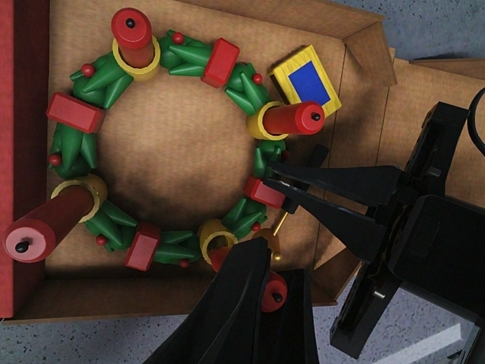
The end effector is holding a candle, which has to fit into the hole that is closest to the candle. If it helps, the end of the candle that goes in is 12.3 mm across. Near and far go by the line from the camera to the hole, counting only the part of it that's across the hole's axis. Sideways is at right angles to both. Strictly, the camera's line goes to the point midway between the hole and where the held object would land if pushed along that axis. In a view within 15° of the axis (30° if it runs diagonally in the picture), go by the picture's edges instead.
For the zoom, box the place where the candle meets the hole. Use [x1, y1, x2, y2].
[150, 210, 250, 310]
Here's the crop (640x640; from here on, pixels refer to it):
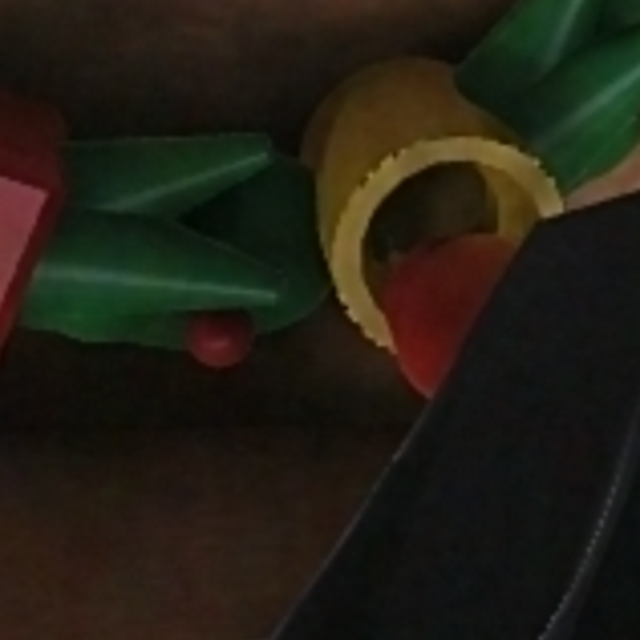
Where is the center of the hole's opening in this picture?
(454, 250)
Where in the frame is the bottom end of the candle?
(439, 295)
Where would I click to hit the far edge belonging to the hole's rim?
(492, 326)
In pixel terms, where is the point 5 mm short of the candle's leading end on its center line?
(456, 307)
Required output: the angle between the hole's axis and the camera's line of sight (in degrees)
25
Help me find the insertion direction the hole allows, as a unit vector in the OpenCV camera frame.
[-0.27, -0.16, 0.95]
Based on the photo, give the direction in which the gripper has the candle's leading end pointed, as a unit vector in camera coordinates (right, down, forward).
[-0.39, 0.00, 0.92]
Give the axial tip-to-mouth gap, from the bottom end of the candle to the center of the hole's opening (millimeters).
4
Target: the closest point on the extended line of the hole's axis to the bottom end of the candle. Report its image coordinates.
(461, 264)
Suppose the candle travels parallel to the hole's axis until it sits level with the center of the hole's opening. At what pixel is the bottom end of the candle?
(432, 280)
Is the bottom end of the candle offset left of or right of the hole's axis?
Left
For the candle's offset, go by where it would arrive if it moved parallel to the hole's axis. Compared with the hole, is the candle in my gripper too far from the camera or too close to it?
It's too far from the camera.
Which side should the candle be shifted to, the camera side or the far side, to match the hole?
The camera side, 2 mm.
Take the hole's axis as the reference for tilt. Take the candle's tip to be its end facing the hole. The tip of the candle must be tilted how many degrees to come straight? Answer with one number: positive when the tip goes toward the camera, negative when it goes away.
+5°
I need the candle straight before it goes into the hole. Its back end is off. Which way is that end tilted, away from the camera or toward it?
Toward the camera.
